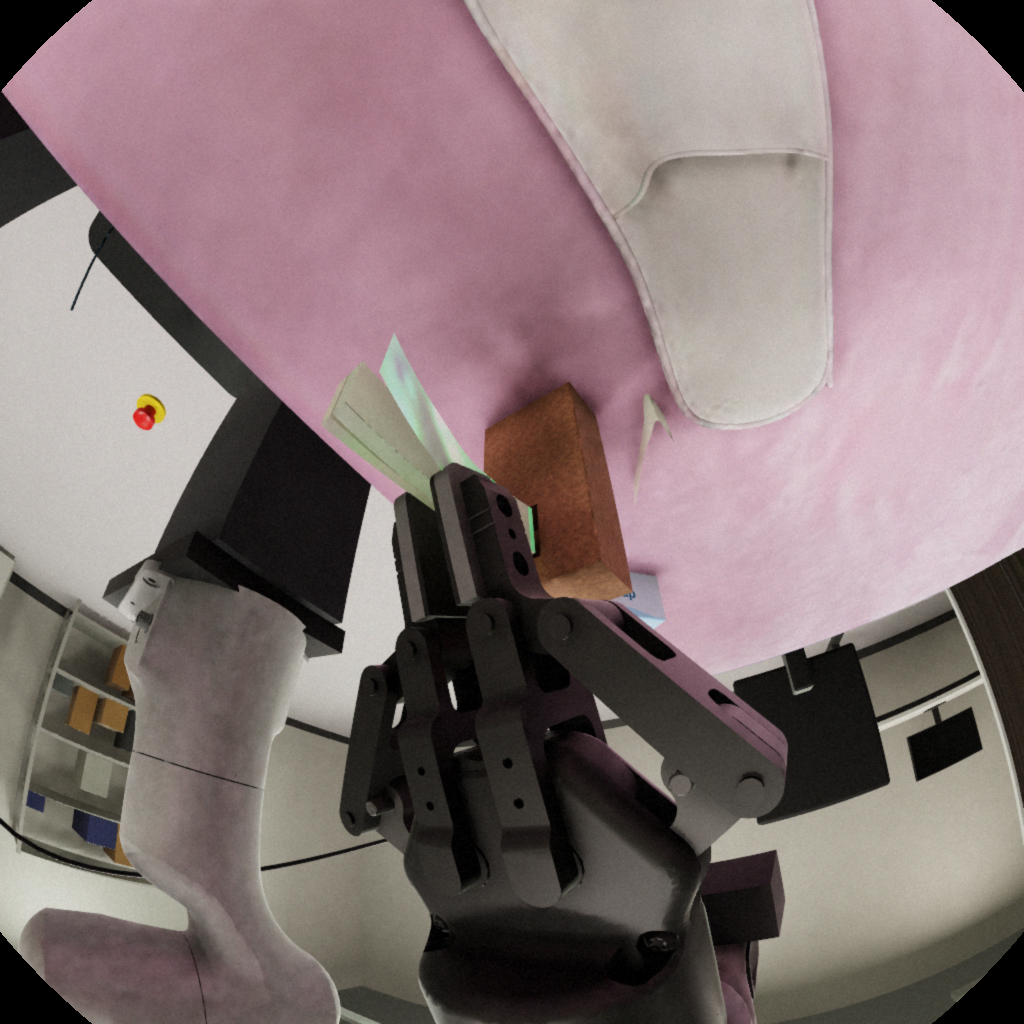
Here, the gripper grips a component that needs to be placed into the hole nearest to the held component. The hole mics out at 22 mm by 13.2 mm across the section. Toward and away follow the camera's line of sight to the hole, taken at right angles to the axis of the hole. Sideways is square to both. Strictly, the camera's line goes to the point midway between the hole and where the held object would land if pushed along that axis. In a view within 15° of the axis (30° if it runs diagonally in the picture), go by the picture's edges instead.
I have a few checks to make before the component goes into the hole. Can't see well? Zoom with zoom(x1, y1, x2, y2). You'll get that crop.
zoom(350, 380, 570, 600)
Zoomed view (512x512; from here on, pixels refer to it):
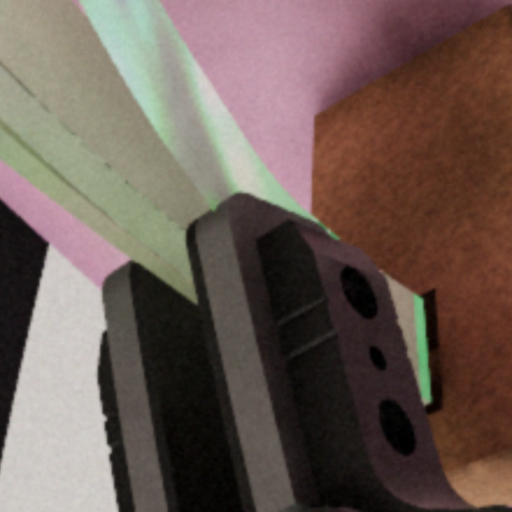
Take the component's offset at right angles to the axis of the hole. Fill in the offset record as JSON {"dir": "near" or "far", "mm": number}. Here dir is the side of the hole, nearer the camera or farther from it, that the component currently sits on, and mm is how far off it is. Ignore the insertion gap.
{"dir": "near", "mm": 3}
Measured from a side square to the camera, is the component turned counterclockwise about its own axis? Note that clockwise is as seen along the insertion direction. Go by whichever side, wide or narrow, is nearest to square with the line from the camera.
no
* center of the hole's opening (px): [402, 362]
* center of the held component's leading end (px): [400, 362]
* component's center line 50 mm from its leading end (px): [151, 159]
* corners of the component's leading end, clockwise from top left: [372, 325], [423, 299], [431, 402], [376, 428]
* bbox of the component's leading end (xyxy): [372, 299, 431, 428]
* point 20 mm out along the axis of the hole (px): [317, 293]
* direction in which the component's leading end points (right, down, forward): [0.60, 0.51, 0.62]
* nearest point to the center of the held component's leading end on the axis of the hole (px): [391, 353]
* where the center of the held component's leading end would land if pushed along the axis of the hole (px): [411, 371]
